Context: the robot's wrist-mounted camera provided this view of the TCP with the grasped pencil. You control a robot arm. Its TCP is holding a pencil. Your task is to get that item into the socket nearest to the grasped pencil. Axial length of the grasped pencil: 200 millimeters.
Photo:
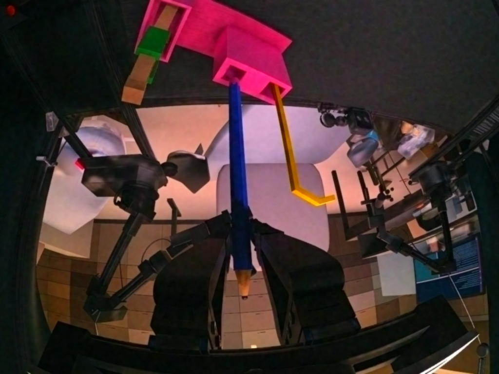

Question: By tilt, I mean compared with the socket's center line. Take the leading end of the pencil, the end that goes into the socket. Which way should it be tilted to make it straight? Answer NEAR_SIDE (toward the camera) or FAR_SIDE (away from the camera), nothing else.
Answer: NEAR_SIDE

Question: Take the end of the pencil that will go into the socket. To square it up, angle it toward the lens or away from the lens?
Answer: Toward the lens
